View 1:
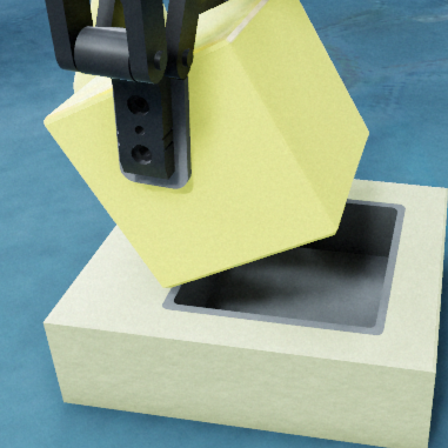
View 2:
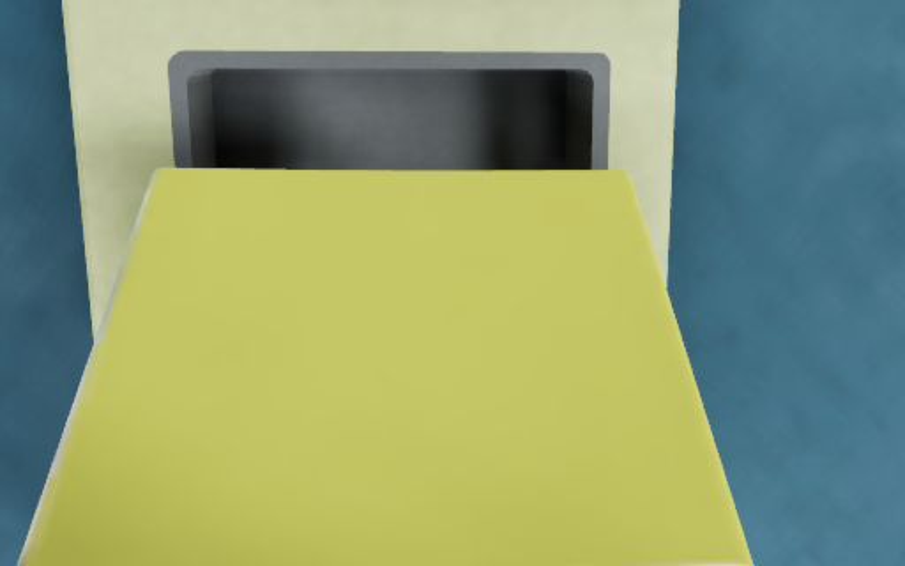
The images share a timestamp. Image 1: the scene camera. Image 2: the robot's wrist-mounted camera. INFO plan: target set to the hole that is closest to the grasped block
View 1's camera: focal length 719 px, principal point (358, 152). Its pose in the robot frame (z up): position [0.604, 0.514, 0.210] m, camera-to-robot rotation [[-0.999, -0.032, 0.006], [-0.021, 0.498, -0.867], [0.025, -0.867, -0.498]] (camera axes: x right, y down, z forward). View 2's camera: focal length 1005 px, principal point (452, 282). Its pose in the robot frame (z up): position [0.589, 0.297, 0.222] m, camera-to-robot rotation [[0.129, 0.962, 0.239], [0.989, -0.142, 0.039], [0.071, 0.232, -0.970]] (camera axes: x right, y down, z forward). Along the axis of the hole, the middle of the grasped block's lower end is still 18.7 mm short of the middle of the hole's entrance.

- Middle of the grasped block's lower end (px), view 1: (275, 207)
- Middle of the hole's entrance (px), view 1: (295, 251)
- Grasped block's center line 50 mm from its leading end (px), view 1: (206, 93)
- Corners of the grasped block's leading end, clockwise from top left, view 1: (227, 187), (370, 134), (340, 235), (164, 292)
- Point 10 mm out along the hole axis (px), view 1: (295, 230)
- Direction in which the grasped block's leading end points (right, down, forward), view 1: [0.43, 0.82, 0.37]
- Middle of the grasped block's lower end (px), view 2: (395, 331)
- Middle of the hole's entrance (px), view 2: (396, 264)
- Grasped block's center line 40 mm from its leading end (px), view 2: (395, 529)
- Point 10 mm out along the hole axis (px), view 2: (397, 276)
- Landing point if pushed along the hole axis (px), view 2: (393, 304)
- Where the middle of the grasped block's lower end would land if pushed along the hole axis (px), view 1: (276, 247)
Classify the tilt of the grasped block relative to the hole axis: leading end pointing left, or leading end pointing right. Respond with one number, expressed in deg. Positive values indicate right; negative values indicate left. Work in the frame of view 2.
1
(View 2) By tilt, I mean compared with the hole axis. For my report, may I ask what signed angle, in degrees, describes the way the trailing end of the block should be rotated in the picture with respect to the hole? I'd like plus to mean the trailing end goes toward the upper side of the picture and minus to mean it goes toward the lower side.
+28°
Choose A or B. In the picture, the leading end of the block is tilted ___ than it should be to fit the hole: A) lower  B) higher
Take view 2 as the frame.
B
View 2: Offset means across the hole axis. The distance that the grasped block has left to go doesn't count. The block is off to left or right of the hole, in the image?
Left
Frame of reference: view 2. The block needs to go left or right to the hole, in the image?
Right
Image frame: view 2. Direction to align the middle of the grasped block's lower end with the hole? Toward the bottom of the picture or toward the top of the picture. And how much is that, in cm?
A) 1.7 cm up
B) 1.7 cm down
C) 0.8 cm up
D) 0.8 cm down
C
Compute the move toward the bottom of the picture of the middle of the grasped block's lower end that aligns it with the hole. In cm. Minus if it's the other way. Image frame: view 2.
-0.8
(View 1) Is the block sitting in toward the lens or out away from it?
out
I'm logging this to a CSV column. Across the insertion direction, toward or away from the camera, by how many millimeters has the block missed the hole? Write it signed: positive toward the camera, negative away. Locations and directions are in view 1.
-3
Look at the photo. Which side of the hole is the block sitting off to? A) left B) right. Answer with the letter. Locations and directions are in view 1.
A
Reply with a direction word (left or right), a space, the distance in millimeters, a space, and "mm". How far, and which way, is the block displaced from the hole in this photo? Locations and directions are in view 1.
left 7 mm
